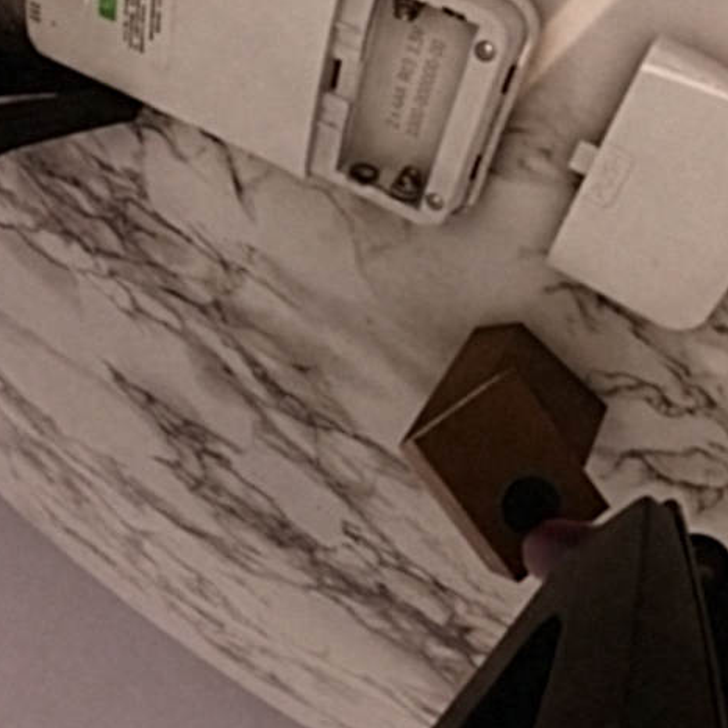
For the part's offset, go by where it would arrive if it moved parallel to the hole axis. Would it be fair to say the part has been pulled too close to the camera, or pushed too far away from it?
pulled
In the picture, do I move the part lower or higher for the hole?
Move it higher in the picture.
